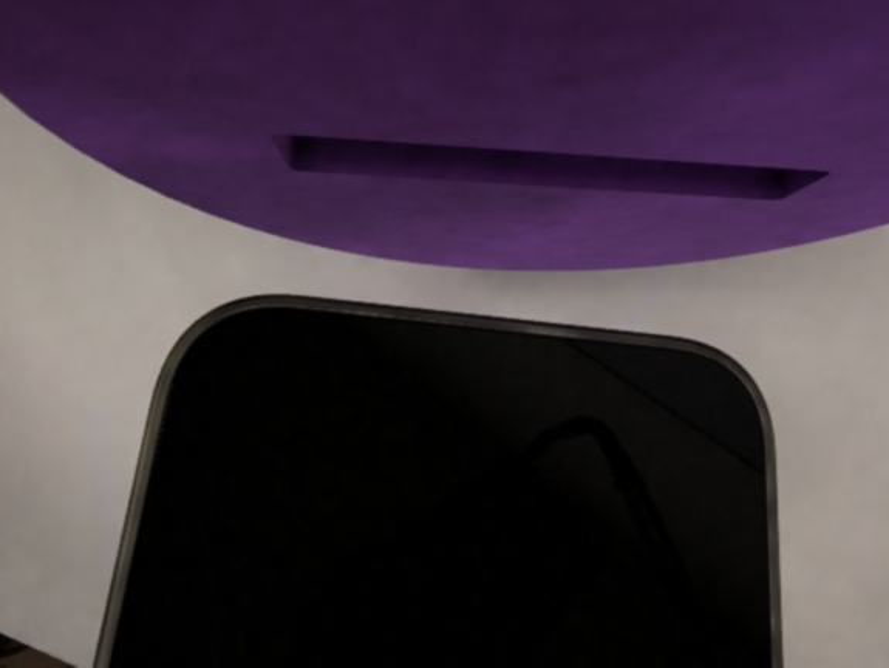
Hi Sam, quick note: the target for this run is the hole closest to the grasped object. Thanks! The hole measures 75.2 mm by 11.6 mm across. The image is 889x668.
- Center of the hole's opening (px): (555, 171)
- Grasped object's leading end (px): (488, 320)
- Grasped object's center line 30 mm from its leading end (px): (466, 574)
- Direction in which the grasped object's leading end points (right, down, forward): [0.09, -0.97, 0.22]

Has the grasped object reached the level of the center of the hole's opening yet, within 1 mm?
No
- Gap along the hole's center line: 21.9 mm
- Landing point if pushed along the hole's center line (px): (491, 160)
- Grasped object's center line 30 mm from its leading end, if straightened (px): (482, 570)

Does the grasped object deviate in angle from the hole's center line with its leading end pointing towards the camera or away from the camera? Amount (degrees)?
Away, 3 degrees

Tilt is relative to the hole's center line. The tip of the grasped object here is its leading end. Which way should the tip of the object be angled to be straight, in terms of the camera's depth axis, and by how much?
Toward the camera, 3°

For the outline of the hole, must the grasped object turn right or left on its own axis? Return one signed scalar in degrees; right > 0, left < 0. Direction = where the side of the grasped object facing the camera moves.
-2

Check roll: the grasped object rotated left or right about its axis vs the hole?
Right

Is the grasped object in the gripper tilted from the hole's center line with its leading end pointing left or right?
Right

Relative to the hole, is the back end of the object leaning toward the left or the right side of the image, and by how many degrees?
Toward the left side, 3 degrees

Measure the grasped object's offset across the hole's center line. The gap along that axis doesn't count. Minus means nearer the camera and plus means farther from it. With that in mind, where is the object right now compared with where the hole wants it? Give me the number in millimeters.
-3.7 mm

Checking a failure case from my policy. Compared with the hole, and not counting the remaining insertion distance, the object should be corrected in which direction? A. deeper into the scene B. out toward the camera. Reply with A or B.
A
